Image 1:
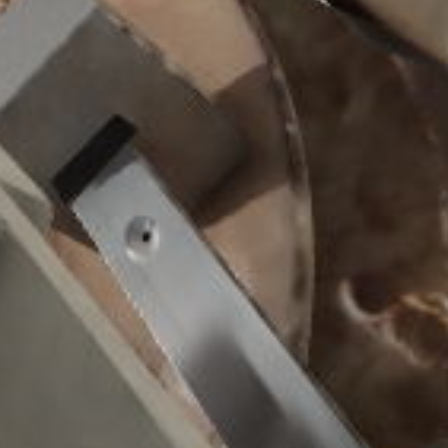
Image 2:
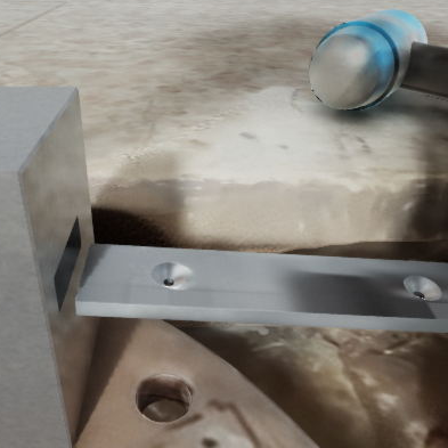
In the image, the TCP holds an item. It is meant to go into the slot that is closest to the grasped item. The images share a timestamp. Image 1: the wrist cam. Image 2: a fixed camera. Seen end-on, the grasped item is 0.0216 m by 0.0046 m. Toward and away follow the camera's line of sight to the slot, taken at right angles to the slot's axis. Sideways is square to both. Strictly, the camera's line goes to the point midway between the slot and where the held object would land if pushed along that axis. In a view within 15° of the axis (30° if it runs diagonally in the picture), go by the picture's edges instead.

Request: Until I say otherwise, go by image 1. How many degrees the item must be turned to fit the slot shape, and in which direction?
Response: 4° clockwise
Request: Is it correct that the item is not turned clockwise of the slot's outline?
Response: Yes
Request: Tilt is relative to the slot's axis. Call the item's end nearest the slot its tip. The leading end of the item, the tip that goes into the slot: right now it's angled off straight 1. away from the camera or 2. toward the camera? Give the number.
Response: 2
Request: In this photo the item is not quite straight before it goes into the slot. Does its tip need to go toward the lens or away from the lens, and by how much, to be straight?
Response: Away from the lens, 3°
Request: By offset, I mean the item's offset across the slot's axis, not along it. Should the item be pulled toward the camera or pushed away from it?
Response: pulled
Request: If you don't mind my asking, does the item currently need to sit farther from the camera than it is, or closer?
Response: closer
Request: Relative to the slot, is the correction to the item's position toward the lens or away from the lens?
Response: Toward the lens
